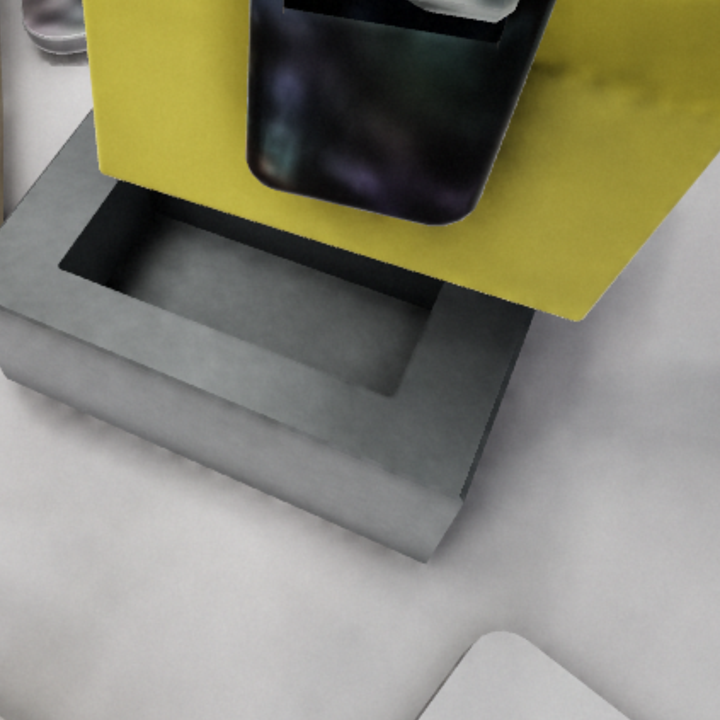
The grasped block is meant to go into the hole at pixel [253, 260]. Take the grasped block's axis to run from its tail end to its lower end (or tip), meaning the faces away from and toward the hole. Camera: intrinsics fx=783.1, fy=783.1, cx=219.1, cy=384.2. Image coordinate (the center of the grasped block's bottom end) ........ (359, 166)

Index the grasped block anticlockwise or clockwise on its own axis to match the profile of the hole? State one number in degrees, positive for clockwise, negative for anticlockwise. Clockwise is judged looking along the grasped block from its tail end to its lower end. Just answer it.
7
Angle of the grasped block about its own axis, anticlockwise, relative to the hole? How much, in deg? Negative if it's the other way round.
7
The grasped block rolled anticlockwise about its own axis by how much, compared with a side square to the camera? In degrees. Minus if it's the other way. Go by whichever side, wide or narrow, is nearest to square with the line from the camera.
-3
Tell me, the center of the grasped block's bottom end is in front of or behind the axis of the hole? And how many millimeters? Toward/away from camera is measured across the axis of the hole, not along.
In front, 9 mm
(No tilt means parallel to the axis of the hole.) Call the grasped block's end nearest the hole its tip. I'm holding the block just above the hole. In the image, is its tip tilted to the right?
No
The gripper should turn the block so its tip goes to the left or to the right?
So the tip goes to the right.
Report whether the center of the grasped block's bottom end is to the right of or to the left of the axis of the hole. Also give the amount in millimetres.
Right, 14 mm
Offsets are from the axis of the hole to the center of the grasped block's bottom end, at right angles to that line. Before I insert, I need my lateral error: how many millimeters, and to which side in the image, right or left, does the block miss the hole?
14 mm, right
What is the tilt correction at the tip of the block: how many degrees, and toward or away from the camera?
2° away from the camera
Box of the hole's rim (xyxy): [56, 148, 456, 399]
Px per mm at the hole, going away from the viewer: 4.9
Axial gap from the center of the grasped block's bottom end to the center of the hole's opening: 31 mm
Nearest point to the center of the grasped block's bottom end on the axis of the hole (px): (248, 114)
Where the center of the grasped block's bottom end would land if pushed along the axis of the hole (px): (340, 307)
